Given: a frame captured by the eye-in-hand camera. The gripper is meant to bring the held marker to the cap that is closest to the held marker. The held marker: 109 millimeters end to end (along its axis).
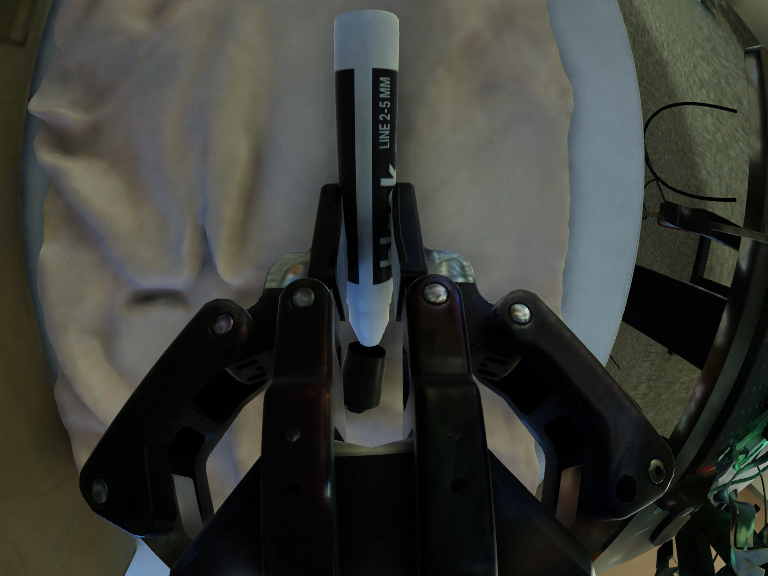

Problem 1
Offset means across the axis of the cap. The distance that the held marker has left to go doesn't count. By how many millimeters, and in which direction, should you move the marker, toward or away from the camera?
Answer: 2.7 mm away from the camera
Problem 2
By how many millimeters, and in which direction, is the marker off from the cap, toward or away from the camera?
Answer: 2.7 mm toward the camera
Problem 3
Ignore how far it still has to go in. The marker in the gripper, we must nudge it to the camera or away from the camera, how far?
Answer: Away from the camera, 2.7 mm.
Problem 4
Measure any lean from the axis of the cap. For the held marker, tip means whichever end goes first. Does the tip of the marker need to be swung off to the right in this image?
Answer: No.
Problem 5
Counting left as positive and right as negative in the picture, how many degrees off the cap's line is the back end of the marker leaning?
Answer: 10°
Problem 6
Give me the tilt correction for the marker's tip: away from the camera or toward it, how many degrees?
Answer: Toward the camera, 15°
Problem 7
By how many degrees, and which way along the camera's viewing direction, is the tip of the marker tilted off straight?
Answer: 15° away from the camera
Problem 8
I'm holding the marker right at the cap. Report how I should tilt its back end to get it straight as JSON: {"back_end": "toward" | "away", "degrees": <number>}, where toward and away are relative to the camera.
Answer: {"back_end": "away", "degrees": 15}
